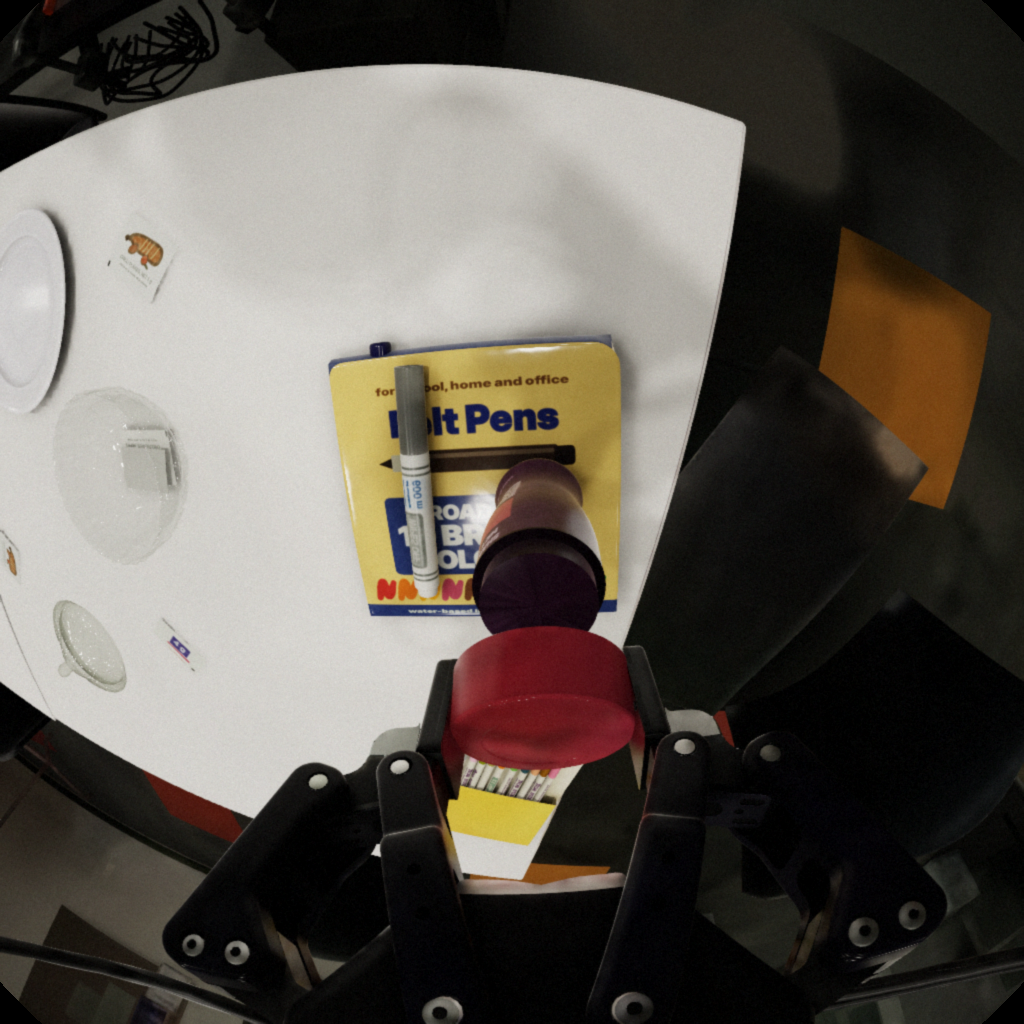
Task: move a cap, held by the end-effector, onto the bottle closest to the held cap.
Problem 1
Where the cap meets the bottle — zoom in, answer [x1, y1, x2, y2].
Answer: [390, 500, 680, 790]
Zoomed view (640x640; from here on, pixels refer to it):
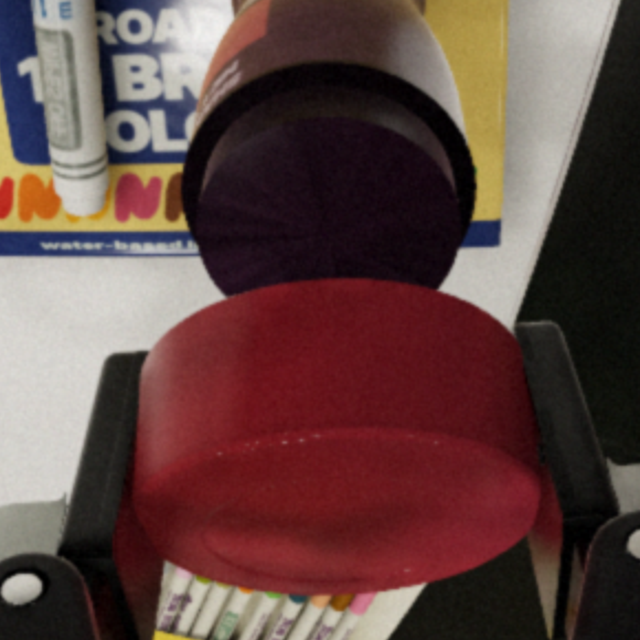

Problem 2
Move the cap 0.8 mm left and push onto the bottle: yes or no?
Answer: No. Tilt the cap's rear end 2 degrees left and 18 degrees to the near side, pivoting on its leading end. Then make that move, and slide it straight on.

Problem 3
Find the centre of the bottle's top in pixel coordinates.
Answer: [328, 234]

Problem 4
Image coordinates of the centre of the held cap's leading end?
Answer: [333, 390]

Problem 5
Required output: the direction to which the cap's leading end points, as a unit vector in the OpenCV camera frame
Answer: [0.00, -0.64, 0.77]

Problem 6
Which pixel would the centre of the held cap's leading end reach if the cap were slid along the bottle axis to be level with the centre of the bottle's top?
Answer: [333, 236]

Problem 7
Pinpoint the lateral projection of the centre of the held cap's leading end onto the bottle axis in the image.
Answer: [327, 388]

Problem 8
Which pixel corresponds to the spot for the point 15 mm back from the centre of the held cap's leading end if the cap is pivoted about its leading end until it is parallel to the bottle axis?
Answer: [332, 472]
